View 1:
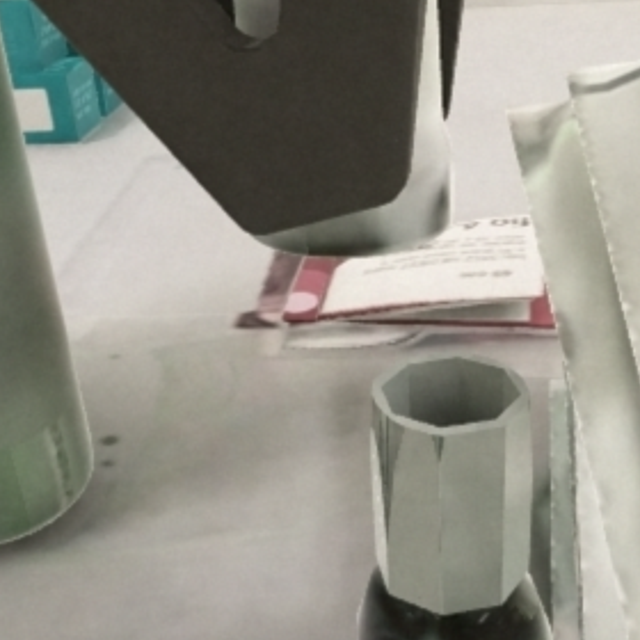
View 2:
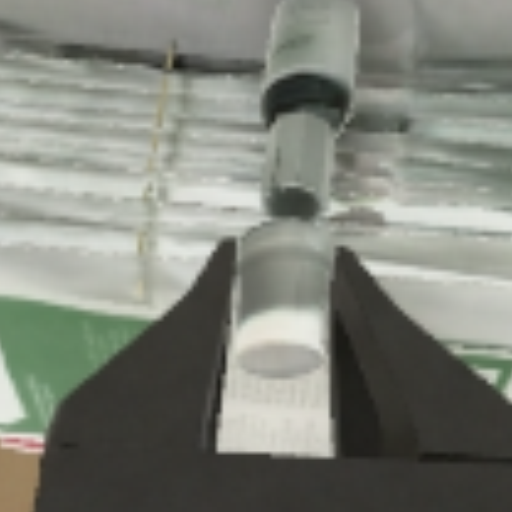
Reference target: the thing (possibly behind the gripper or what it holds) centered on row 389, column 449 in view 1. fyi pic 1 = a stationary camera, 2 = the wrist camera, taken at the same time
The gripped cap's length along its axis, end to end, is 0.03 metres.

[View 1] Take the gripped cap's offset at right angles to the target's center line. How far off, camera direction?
1.0 mm too far from the camera.
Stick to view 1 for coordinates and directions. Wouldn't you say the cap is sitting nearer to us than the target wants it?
No
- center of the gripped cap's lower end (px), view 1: (346, 221)
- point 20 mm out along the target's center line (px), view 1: (447, 205)
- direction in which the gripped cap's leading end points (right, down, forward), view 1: [0.06, 0.87, 0.49]
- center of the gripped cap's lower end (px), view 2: (287, 243)
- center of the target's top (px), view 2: (293, 205)
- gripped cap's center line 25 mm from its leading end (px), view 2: (280, 342)
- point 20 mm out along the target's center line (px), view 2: (286, 272)
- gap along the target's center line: 18.6 mm
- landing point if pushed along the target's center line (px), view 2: (294, 180)
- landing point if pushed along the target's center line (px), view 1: (357, 388)
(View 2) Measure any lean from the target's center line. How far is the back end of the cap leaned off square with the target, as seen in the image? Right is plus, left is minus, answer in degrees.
2°
